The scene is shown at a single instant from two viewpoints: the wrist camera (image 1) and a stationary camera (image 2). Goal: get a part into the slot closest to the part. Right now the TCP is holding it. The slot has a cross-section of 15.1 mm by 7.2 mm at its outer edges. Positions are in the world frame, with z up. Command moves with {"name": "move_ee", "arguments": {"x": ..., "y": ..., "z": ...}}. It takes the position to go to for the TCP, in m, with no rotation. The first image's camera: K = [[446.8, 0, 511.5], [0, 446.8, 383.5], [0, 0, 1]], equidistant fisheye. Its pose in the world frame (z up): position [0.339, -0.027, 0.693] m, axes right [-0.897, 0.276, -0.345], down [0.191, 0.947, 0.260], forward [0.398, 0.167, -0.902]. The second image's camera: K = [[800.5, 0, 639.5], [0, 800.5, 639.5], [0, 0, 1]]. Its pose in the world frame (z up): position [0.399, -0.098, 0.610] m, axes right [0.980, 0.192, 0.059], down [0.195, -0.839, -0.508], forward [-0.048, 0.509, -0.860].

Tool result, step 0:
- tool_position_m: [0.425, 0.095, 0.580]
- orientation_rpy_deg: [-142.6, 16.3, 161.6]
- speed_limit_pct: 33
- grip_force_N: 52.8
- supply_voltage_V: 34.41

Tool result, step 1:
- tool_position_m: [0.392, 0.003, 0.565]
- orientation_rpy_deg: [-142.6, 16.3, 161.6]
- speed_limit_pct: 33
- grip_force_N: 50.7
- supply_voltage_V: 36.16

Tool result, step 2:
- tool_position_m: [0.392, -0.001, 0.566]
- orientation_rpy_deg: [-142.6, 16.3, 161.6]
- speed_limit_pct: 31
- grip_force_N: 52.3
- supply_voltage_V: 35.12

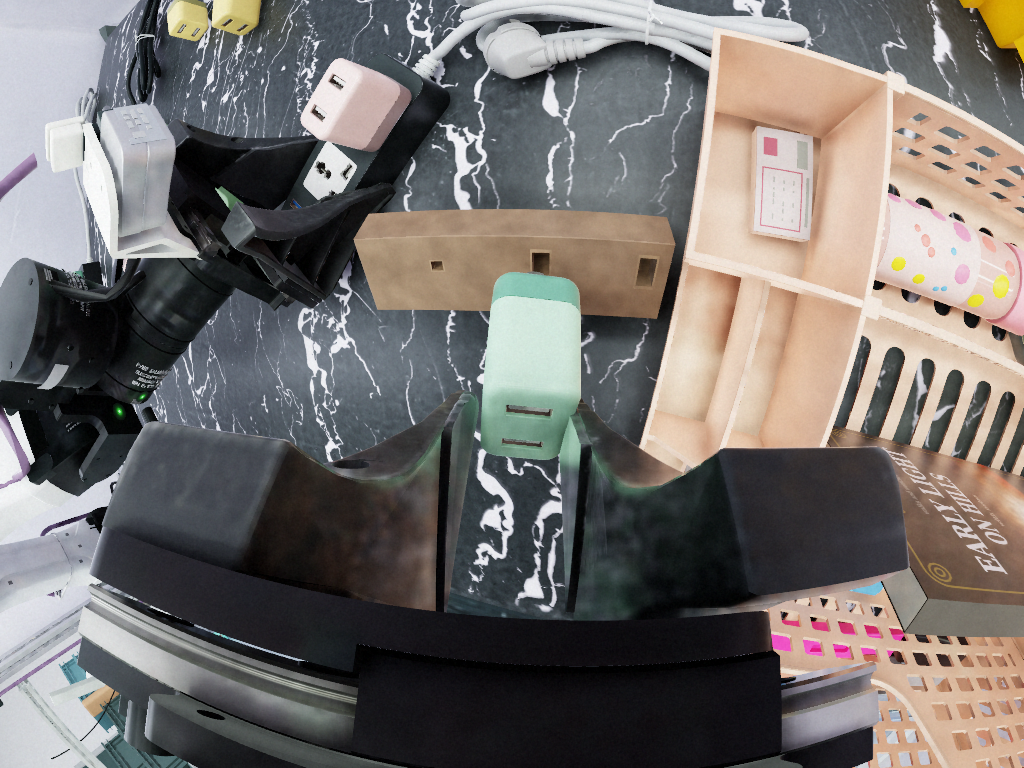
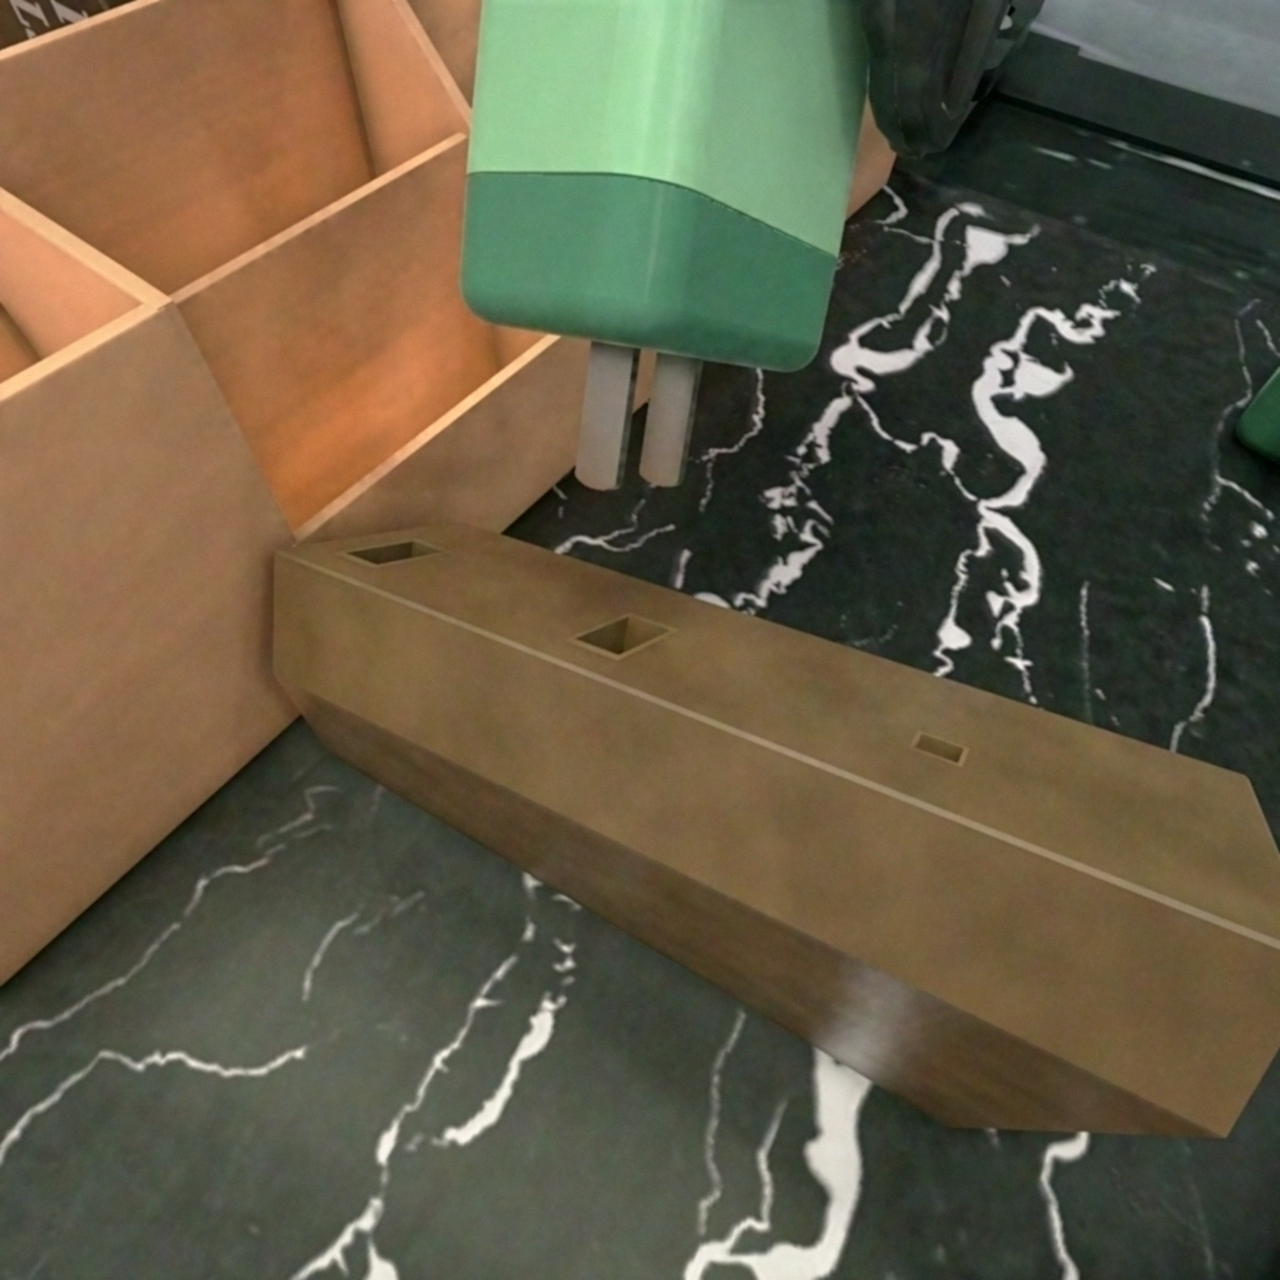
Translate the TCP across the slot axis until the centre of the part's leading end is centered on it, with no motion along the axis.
{"name": "move_ee", "arguments": {"x": 0.394, "y": 0.006, "z": 0.561}}
